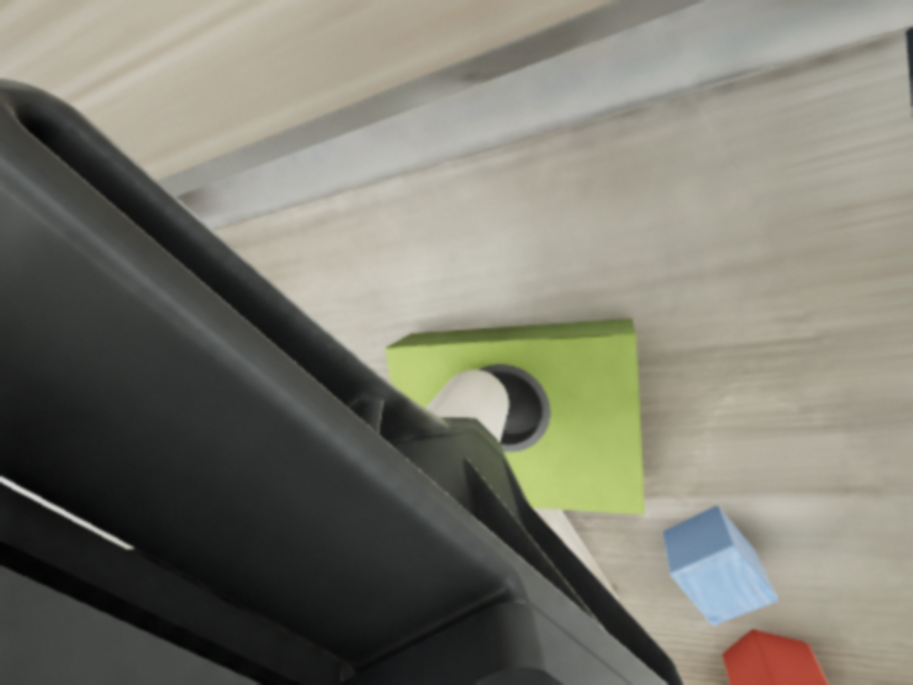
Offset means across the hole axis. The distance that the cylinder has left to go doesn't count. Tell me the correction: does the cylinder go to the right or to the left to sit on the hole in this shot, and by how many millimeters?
To the right, 11.6 millimeters
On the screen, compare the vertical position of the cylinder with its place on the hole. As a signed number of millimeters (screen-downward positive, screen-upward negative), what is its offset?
-3.0 mm
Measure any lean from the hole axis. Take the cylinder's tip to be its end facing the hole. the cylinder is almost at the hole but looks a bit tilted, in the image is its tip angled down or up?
its tip is angled down.
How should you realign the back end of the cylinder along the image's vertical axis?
Tilt it down
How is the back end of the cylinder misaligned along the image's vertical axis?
Tilted up
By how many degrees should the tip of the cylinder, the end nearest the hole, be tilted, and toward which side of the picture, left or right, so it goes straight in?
7° to the right
